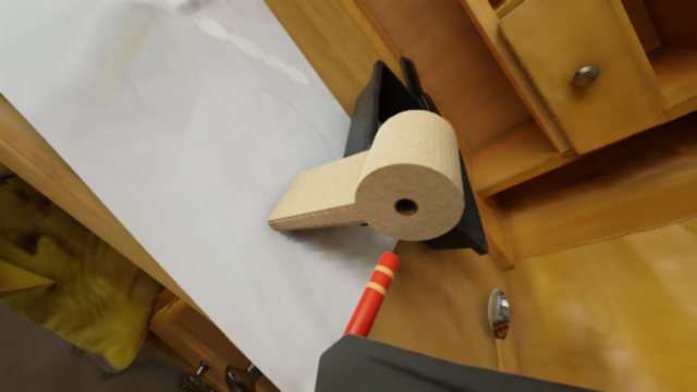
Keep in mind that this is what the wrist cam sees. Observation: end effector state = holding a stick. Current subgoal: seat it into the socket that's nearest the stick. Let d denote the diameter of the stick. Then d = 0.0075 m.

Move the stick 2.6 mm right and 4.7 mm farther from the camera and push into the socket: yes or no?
No. That move goes the wrong way. Tilt the stick's tail end 14° right and 8° closer to the camera, pivoting on its leading end. Shift the stick 2.6 mm right and 4.7 mm closer to the camera. Then push it straight in.

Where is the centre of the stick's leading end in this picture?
[392, 255]

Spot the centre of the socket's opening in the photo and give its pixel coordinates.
[405, 207]

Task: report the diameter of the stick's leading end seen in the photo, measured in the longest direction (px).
19 px

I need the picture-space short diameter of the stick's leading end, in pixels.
8 px

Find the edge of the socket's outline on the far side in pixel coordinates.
[404, 214]

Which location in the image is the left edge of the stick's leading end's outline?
[383, 252]

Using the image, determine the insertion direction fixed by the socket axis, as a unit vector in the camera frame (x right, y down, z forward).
[0.26, -0.66, 0.71]

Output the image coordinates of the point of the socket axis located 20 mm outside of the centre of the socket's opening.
[401, 243]

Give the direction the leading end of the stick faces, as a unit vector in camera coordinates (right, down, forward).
[0.48, -0.69, 0.54]

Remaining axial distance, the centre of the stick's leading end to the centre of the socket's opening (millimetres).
22.9 mm

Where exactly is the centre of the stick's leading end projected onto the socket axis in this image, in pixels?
[400, 250]

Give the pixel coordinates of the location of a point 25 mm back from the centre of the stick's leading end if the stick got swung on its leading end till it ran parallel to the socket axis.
[381, 322]

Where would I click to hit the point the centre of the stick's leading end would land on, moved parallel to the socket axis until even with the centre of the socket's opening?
[398, 213]

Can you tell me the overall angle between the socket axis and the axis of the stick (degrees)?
16°
